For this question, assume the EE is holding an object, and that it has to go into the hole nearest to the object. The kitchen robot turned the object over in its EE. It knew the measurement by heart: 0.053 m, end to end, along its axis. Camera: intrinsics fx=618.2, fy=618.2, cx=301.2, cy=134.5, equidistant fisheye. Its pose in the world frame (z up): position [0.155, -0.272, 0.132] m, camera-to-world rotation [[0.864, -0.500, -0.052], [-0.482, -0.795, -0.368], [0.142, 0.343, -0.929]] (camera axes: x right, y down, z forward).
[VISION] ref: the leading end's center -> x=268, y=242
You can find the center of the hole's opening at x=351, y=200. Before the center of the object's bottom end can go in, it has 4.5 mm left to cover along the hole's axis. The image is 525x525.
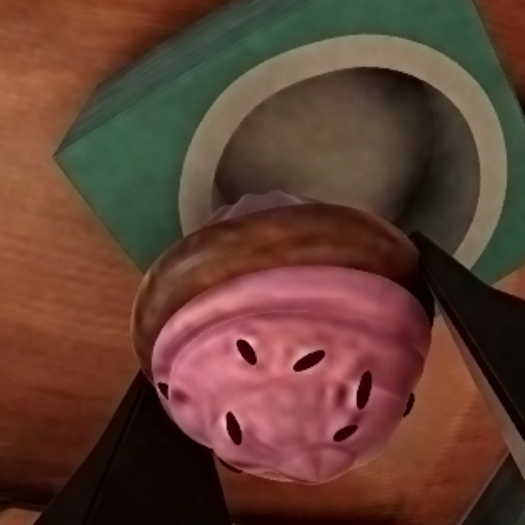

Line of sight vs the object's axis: 41°
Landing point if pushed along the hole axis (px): x=266, y=231
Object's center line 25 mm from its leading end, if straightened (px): x=283, y=317

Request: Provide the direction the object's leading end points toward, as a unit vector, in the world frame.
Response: [0.06, 0.17, -0.98]

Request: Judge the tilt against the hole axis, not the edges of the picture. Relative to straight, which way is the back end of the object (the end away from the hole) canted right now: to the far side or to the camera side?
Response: Far side

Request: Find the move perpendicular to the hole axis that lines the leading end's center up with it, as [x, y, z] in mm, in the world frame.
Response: [18.4, -3.6, 0.0]

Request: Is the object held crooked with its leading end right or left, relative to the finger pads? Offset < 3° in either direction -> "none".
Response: none

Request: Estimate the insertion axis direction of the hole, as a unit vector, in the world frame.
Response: [0.00, 0.00, -1.00]

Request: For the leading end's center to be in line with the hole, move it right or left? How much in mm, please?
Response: 19 mm right
